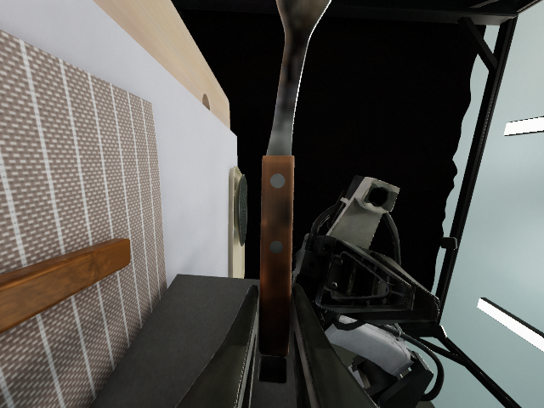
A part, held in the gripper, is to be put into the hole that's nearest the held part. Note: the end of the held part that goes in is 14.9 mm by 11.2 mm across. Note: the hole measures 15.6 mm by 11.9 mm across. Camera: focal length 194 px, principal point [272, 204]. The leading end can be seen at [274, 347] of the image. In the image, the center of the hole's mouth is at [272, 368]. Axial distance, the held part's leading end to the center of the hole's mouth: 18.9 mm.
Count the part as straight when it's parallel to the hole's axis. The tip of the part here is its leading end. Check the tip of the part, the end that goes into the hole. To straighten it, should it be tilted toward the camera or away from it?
Away from it

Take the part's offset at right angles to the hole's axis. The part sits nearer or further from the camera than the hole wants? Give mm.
Further, 0.7 mm.

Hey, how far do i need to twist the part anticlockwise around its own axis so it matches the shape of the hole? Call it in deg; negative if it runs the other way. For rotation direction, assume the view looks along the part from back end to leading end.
3

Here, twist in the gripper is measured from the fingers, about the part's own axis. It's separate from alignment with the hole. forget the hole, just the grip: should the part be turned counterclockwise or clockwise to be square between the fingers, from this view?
counterclockwise

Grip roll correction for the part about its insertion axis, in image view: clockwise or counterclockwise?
counterclockwise

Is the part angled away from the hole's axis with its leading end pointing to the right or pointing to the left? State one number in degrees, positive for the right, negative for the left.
1
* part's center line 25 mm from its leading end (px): [275, 306]
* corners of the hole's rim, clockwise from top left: [259, 355], [286, 357], [286, 383], [257, 381]
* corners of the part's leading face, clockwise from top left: [262, 337], [287, 340], [287, 359], [259, 356]
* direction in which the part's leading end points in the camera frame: [-0.03, 0.97, 0.25]
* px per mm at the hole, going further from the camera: 2.2
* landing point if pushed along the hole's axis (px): [272, 367]
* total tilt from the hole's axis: 12°
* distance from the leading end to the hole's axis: 0.7 mm
